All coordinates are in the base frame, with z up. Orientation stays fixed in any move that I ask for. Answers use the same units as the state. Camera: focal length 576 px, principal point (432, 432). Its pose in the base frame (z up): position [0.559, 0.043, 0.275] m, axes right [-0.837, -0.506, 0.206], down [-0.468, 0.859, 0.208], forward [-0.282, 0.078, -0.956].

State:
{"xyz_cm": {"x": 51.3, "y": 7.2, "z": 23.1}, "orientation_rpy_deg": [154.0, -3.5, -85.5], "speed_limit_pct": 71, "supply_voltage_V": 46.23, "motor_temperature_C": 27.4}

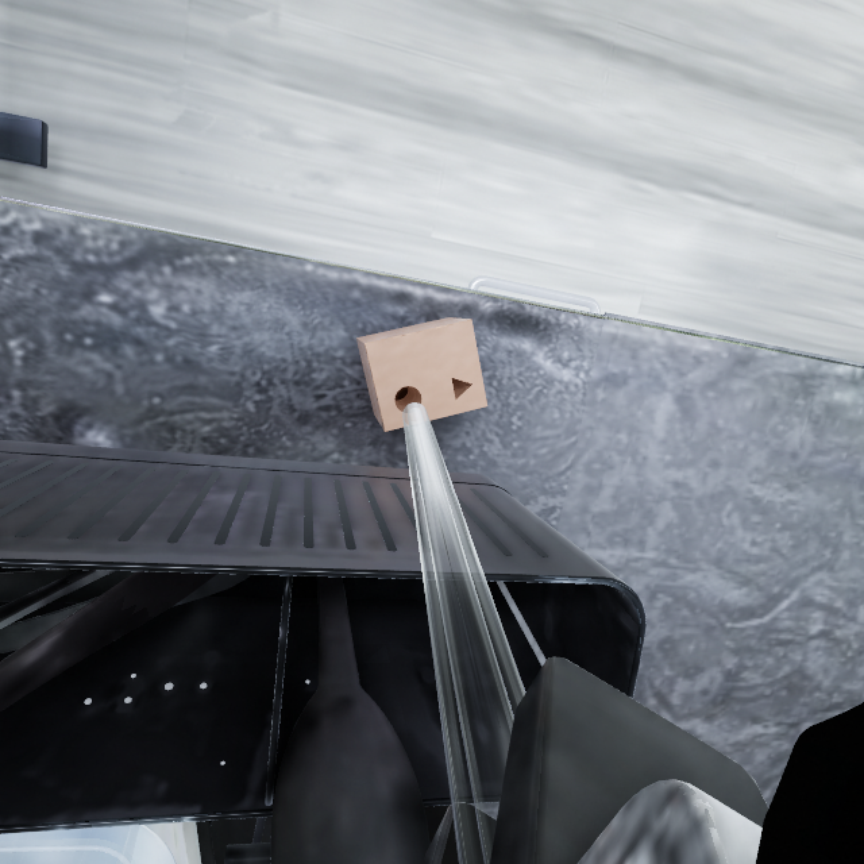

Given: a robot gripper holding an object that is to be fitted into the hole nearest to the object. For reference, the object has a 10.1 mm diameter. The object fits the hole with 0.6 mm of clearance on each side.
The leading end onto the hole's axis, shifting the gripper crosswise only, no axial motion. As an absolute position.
{"x": 51.8, "y": 6.8, "z": 23.1}
